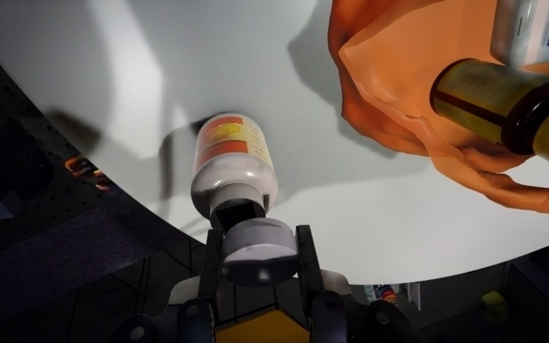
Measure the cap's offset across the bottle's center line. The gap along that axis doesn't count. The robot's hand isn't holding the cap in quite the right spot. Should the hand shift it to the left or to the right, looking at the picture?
It should shift it to the left.
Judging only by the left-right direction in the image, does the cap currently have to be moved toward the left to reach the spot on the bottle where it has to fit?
Yes
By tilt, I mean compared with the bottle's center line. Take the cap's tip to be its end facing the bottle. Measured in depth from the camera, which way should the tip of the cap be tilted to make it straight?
Away from the camera
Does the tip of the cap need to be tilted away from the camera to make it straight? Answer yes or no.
yes
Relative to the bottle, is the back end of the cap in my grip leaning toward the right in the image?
No
